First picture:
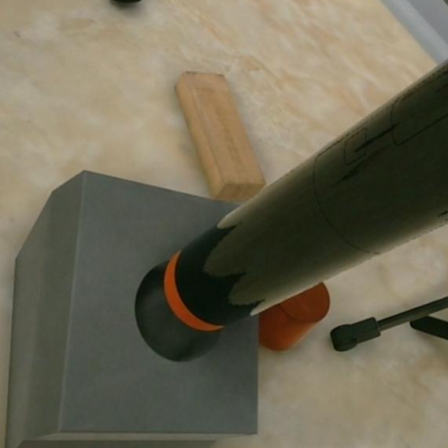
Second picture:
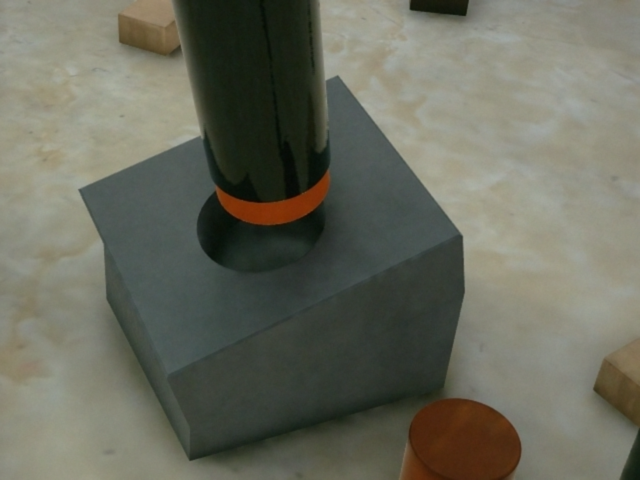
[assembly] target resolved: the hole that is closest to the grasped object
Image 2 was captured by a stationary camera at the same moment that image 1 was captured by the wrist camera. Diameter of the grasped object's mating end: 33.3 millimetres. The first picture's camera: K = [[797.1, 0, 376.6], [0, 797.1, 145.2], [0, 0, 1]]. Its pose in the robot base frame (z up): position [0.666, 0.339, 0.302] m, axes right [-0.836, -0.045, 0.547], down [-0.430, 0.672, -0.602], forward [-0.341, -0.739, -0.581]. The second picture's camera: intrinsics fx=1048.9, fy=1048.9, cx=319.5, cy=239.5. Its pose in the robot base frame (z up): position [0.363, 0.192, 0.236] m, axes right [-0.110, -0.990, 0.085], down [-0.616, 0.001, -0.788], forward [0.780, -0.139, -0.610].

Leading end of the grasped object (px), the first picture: (202, 288)
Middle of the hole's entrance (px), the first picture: (181, 309)
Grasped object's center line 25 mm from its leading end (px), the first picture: (239, 266)
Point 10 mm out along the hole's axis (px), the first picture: (196, 304)
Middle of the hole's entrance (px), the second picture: (260, 219)
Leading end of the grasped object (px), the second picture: (273, 186)
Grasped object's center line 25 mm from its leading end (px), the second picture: (263, 116)
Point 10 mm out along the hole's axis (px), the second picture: (254, 196)
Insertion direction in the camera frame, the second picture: [0.13, 0.61, 0.78]
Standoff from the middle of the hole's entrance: 12.1 mm
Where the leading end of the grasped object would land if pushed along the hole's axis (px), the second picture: (280, 213)
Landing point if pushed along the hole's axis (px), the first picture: (184, 294)
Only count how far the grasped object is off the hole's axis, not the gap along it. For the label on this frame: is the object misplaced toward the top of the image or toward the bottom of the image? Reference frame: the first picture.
Top
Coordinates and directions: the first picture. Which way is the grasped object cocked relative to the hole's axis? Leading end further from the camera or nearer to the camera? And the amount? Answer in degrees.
Further, 0.7 degrees
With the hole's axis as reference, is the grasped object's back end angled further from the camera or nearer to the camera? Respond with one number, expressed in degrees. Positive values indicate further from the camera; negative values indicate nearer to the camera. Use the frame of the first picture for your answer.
-0.7
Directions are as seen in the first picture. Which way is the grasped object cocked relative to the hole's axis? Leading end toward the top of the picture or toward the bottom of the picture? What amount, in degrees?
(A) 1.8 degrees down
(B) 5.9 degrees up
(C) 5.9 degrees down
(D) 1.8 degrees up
C
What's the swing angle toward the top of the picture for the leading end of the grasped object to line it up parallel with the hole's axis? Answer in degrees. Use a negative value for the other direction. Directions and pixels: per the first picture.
5.9
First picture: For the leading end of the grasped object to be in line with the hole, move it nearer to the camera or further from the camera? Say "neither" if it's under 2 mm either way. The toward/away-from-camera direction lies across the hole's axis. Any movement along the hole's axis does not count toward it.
Nearer
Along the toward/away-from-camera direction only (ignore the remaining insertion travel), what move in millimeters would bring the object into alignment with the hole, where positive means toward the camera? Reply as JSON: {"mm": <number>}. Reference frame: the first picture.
{"mm": 3.3}
